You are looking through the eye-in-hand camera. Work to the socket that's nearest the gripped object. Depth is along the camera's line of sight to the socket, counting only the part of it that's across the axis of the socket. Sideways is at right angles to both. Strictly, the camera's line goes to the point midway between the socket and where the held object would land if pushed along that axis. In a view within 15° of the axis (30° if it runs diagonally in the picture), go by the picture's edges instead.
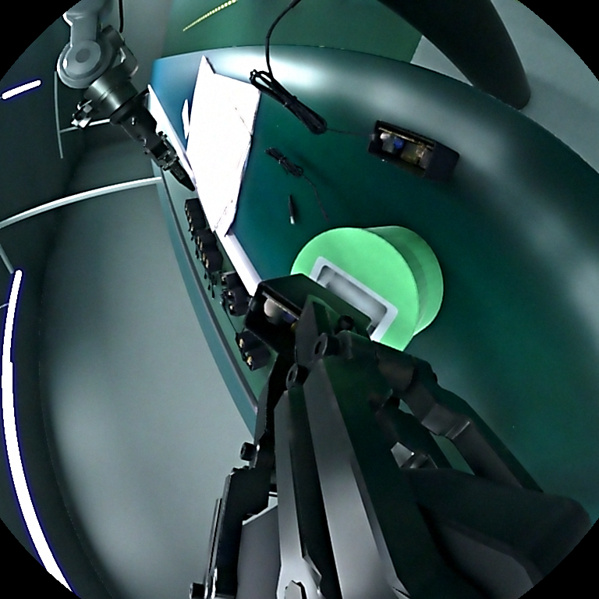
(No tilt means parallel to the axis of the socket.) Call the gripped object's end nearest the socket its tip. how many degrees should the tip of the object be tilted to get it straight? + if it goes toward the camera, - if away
+10°

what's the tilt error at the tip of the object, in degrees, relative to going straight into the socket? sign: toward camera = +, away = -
-10°

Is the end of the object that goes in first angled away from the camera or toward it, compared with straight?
away
